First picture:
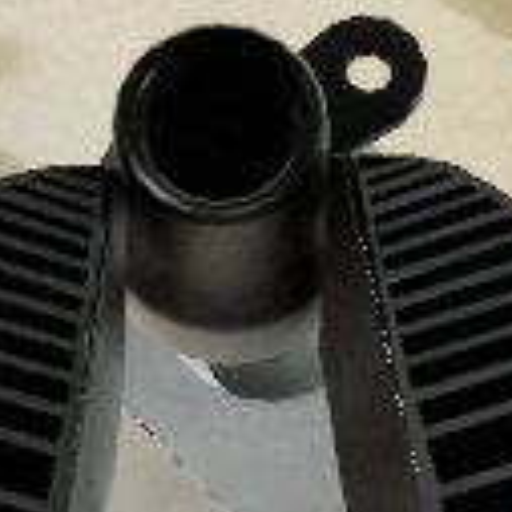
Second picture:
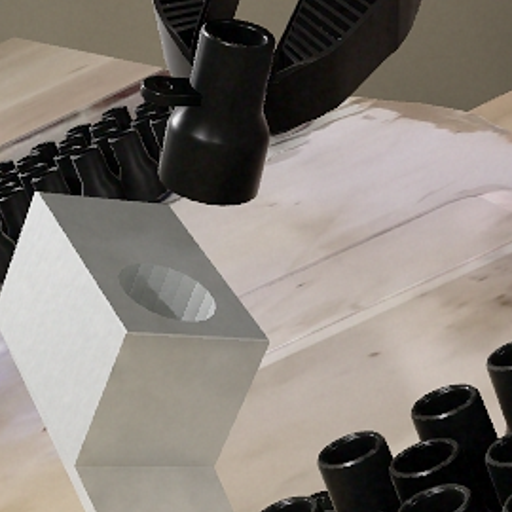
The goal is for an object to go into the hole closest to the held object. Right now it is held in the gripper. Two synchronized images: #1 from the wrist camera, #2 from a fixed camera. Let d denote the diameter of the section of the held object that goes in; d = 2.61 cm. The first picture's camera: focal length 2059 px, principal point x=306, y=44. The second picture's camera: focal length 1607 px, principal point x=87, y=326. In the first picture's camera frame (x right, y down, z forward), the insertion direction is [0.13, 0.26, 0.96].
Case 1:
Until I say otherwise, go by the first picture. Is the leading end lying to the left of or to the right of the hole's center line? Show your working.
Leading end at x=229, y=239, hole at x=271, y=285
Gap along the axis ≈ 34.2 mm
Pushed straight in, it lands at x=277, y=286
Its miss has a component of 6.2 px to the right
Scale that way ≈ 8.24 px/mm
Offset = 6.2 / 8.24 = 0.8 mm
Answer: right
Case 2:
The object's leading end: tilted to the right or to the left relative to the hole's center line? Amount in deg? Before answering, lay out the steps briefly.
Leading end at x=229, y=239
30 mm back along its center line: x=222, y=157
If it were straight, that would be at x=174, y=184
The difference has a component of 47.4 px to the right
At about 10.91 px/mm, that's 47.4 / 10.91 = 4.3 mm
Its back end leans asin(4.3 / 30) = 8° that way, so its leading end points to the left
Answer: 8° left
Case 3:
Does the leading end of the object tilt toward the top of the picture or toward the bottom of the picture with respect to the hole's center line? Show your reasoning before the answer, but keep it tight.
Leading end at x=229, y=239
30 mm back along its center line: x=222, y=157
If it were straight, that would be at x=174, y=184
The difference has a component of 26.3 px toward the top of the picture
At about 10.88 px/mm, that's 26.3 / 10.88 = 2.4 mm
Its back end leans asin(2.4 / 30) = 5° that way, so its leading end points toward the bottom of the picture
Answer: down
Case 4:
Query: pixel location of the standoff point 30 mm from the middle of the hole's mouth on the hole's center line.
x=229, y=244
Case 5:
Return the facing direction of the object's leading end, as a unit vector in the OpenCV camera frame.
[-0.01, 0.34, 0.94]
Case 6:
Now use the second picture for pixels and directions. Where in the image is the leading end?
x=208, y=181
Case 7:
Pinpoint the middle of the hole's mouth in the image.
x=167, y=291
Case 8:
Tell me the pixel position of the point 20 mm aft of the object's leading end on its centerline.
x=223, y=111
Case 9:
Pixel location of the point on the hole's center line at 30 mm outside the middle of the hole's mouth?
x=205, y=196
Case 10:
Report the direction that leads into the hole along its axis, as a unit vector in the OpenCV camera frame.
[-0.30, 0.81, 0.50]
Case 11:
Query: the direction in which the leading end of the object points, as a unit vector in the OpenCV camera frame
[-0.14, 0.84, 0.53]
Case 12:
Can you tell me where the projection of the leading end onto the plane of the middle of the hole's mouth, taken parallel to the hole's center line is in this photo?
x=165, y=290
